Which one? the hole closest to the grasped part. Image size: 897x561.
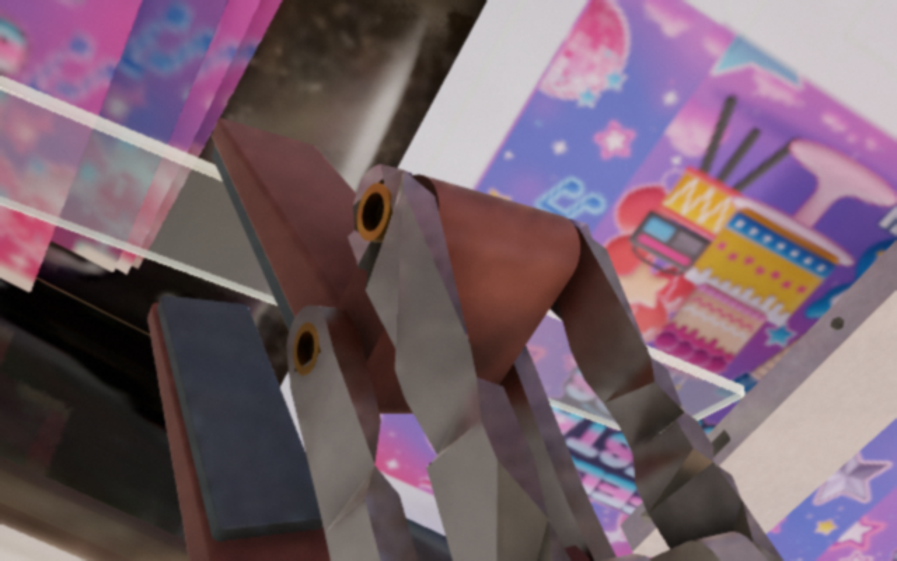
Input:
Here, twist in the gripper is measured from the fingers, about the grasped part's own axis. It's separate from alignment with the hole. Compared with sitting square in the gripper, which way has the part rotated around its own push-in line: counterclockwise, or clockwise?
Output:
It has rotated clockwise, by 24 degrees.

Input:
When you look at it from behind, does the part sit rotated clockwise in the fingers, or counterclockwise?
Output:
clockwise

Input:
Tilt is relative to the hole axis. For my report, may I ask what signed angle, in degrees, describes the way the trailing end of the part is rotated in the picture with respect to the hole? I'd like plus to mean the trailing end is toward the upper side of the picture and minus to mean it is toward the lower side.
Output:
+3°

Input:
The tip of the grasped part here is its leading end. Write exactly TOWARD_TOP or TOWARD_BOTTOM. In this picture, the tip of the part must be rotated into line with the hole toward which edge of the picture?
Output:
TOWARD_TOP

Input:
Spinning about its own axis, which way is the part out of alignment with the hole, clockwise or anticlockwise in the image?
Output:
It's out clockwise.

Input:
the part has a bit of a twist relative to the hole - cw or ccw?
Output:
cw

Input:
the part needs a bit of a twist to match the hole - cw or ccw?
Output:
ccw

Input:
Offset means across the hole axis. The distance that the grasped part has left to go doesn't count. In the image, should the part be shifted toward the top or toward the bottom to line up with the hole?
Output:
Toward the bottom

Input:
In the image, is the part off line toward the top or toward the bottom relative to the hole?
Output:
Toward the top

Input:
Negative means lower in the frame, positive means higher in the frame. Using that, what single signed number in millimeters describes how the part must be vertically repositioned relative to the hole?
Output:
-17 mm

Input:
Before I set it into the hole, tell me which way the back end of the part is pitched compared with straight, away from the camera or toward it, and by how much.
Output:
Away from the camera by 7°

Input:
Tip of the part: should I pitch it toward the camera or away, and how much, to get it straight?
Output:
Away, 7°

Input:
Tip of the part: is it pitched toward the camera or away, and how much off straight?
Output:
Toward, 7°

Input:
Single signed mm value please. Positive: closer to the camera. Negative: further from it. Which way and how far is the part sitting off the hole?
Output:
2

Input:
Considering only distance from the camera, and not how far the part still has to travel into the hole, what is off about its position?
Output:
It is too close to the camera
